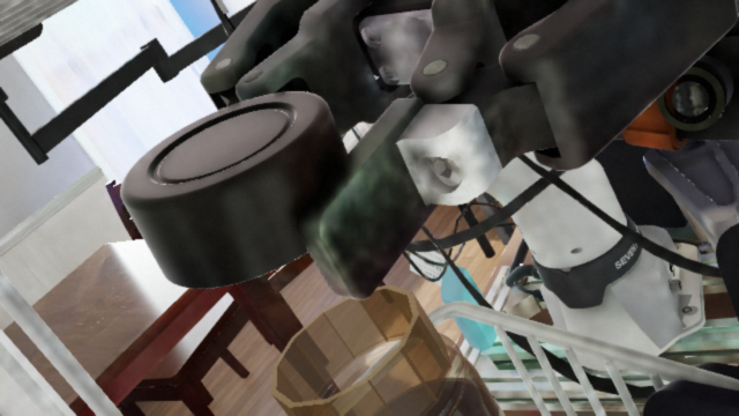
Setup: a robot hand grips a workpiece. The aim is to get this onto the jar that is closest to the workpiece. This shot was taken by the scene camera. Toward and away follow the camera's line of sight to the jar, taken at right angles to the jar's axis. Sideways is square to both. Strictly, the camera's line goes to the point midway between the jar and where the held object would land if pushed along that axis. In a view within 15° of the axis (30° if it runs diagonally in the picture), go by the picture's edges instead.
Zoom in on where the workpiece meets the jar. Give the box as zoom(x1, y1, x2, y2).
zoom(110, 16, 510, 416)
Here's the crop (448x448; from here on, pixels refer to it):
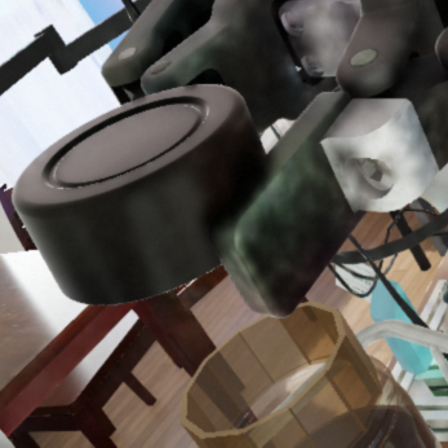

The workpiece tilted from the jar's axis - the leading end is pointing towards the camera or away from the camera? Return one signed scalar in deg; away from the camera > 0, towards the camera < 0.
7

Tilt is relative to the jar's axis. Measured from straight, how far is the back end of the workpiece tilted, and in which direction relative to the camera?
7°, toward the camera

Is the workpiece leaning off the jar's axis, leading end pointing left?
yes
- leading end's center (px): [169, 230]
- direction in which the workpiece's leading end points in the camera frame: [0.33, 0.83, 0.46]
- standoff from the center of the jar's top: 34 mm
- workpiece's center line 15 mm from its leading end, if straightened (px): [124, 165]
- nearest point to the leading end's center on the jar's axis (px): [168, 230]
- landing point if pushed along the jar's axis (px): [261, 364]
